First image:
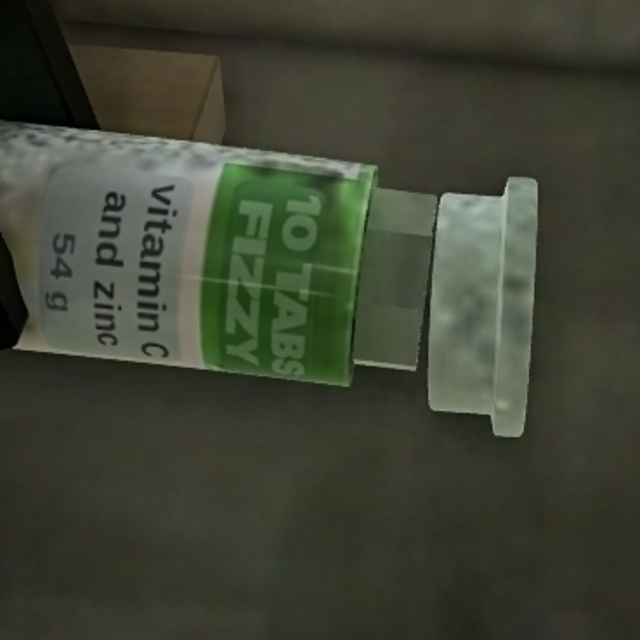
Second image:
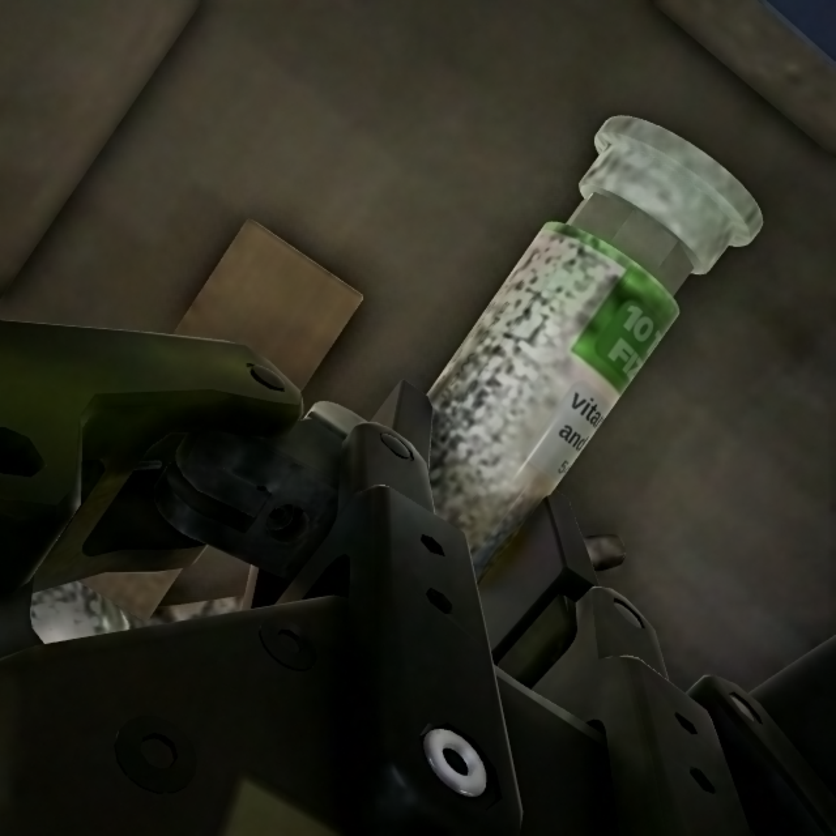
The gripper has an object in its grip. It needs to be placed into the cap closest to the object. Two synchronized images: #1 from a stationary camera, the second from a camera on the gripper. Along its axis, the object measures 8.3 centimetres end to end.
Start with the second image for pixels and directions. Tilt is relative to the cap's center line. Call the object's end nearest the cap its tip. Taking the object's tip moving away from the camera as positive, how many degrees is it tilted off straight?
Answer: 5°

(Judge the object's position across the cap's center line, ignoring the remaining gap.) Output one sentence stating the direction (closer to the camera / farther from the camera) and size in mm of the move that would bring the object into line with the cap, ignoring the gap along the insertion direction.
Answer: Move it 2.3 mm farther from the camera.

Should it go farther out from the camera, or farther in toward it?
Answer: Farther out from the camera, 2.3 mm.
